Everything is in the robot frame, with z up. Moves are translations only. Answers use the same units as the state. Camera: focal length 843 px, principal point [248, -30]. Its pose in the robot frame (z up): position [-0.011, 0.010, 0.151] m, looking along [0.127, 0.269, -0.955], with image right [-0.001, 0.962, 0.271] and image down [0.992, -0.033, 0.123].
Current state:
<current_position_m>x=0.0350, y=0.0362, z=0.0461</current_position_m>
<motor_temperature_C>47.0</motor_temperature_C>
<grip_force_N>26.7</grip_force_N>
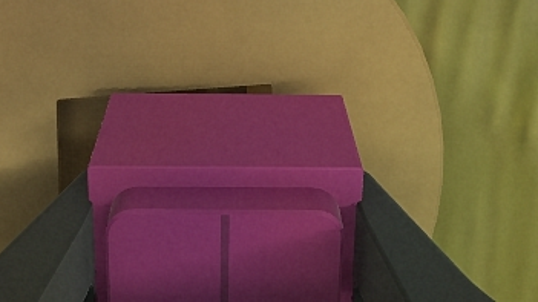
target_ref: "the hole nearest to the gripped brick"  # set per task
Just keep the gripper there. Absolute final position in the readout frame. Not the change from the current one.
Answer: x=0.0350, y=0.0362, z=0.0461

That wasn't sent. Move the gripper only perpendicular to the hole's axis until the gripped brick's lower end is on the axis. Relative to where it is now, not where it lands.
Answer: x=0.0031, y=-0.0065, z=0.0000

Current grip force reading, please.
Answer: 26.7 N
